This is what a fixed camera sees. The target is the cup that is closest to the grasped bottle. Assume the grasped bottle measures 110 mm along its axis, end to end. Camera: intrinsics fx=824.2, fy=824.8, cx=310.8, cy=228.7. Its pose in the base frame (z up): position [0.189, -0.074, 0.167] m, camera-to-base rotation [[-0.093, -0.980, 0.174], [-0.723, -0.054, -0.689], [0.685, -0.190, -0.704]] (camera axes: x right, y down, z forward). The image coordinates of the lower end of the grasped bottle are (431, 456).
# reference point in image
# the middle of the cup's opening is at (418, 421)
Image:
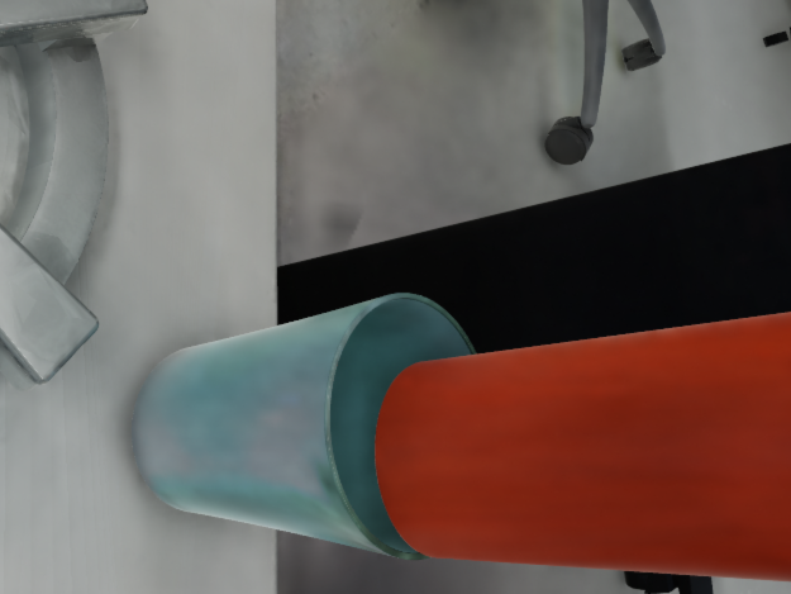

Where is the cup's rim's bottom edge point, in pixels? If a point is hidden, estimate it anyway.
(424, 553)

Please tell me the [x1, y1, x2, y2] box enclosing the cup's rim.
[330, 299, 490, 553]

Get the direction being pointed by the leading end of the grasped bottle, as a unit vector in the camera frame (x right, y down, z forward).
[-0.73, 0.21, 0.65]

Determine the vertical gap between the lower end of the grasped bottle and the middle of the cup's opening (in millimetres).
1.2

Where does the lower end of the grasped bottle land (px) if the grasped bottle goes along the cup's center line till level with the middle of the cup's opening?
(426, 456)

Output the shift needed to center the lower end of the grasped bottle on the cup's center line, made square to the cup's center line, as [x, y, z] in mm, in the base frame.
[6.4, 1.1, 0.0]

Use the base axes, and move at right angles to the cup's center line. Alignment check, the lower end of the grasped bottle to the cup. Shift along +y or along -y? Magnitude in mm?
1.1 mm +y

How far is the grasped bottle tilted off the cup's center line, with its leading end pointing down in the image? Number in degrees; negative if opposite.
1.8

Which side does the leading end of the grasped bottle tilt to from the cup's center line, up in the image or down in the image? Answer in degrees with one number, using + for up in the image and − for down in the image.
-1.8

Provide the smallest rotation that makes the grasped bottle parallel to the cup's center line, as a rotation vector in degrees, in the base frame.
[-4, -1, 0]

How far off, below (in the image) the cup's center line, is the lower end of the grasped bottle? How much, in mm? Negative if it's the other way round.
6.3

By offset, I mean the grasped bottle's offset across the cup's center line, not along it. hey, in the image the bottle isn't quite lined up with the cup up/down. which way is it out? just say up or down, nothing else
down

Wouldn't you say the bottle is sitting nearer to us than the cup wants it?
No

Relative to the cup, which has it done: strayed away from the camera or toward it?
away

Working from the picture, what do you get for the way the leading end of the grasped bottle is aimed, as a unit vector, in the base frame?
[-0.02, 0.07, -1.00]

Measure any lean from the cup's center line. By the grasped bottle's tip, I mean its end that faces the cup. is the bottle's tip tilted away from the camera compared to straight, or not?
no

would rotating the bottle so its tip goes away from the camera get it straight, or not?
yes
